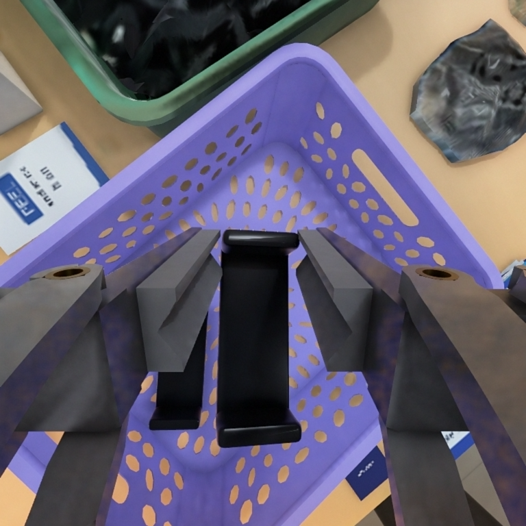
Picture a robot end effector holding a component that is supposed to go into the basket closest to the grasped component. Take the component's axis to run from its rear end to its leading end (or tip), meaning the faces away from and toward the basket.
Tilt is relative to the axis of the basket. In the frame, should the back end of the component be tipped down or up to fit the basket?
down
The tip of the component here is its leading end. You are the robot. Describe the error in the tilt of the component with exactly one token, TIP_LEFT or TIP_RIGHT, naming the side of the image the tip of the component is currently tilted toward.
TIP_LEFT
